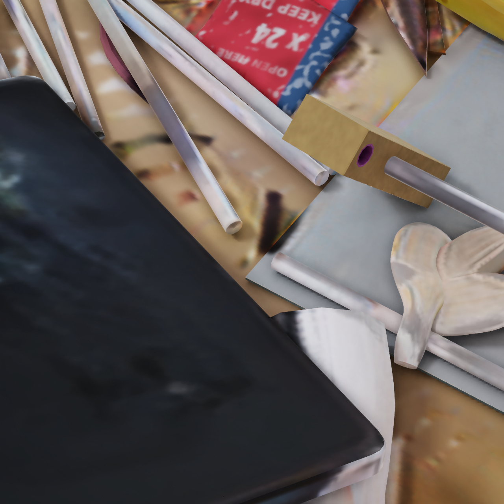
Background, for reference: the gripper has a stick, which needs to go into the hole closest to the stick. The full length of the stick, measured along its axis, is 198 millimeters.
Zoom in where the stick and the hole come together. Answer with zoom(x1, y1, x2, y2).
zoom(320, 90, 480, 250)
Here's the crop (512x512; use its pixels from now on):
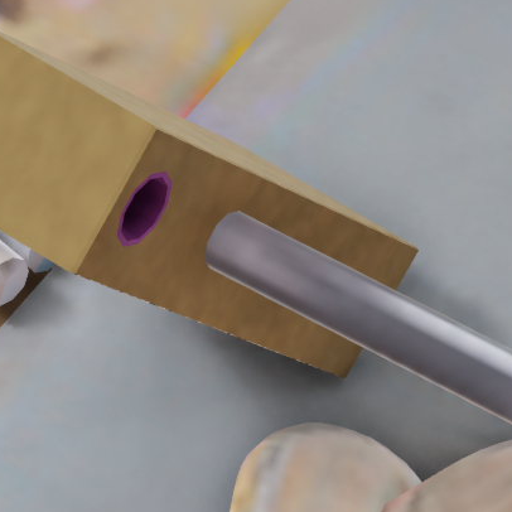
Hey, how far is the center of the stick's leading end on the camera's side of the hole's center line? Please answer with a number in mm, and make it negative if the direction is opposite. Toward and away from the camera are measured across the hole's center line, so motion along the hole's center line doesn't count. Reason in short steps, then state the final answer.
Leading end at x=223, y=239, hole at x=144, y=209
Gap along the axis ≈ 11.0 mm
Pushed straight in, it lands at x=145, y=193
Its miss has a component of 6.7 px closer to the camera
Scale that way ≈ 3.88 px/mm
Offset = 6.7 / 3.88 = 1.7 mm
Final answer: +1.7
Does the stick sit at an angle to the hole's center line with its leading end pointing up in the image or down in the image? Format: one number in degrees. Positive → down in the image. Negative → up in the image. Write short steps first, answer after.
Leading end at x=223, y=239
30 mm back along its center line: x=445, y=352
If it were straight, that would be at x=442, y=368
The difference has a component of 14.9 px up in the image
At about 9.35 px/mm, that's 14.9 / 9.35 = 1.6 mm
Its back end leans asin(1.6 / 30) = 3° that way, so its leading end points down in the image
Final answer: +3
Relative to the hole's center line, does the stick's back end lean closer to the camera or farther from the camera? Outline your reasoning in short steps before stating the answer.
Leading end at x=223, y=239
30 mm back along its center line: x=445, y=352
If it were straight, that would be at x=442, y=368
The difference has a component of 4.9 px closer to the camera
At about 3.48 px/mm, that's 4.9 / 3.48 = 1.4 mm
Its back end leans asin(1.4 / 30) = 3° that way, so its leading end points farther from the camera
Final answer: closer
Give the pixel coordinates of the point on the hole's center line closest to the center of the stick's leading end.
x=221, y=254
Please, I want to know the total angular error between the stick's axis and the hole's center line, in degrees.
4 degrees
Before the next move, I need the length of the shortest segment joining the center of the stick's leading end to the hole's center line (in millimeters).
2.3 mm
